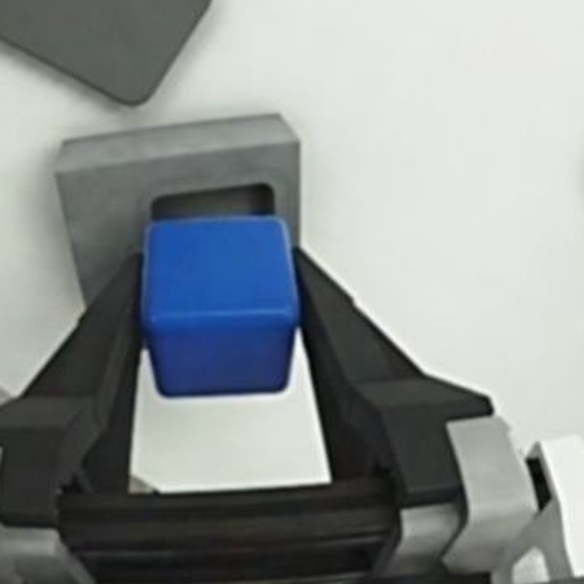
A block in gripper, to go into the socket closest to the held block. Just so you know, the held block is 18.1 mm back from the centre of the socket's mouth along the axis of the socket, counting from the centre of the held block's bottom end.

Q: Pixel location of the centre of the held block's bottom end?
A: (216, 260)
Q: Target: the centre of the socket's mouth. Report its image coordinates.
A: (216, 243)
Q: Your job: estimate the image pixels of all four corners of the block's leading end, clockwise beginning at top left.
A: (149, 218), (281, 212), (275, 297), (161, 302)
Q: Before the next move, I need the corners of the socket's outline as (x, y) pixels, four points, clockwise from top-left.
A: (148, 197), (274, 181), (276, 285), (163, 301)
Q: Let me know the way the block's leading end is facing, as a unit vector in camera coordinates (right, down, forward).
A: [-0.05, -0.78, 0.63]
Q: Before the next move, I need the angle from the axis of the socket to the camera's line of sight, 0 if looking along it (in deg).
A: 31°
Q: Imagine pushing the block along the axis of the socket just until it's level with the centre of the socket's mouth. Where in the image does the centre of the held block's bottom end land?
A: (209, 233)
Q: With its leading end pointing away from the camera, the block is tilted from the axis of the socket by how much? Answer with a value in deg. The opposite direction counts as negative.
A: -14
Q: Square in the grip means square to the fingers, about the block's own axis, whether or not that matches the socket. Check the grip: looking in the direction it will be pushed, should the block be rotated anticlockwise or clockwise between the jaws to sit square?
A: It should be rotated anticlockwise between the jaws.
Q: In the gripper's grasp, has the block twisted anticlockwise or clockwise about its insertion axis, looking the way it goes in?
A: Clockwise
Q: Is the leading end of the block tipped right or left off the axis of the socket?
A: Right
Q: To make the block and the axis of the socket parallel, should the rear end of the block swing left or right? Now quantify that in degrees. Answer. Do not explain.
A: Right, 9°
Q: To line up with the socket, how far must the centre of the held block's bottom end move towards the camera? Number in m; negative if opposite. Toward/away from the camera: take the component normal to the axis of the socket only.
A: -0.0047
